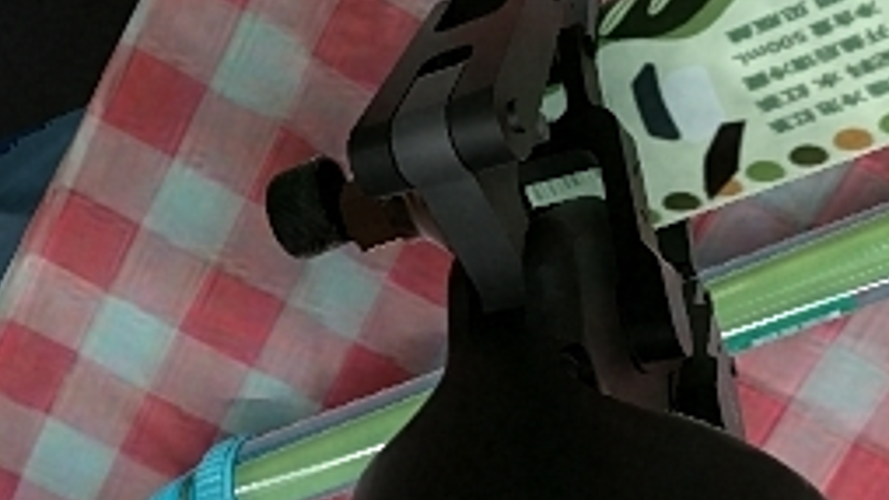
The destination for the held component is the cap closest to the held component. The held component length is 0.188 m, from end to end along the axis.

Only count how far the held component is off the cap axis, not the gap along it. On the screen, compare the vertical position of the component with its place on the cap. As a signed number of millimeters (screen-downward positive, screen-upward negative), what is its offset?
+8.1 mm
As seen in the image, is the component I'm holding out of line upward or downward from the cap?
downward
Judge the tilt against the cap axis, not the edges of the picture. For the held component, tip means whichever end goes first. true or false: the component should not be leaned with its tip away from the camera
true
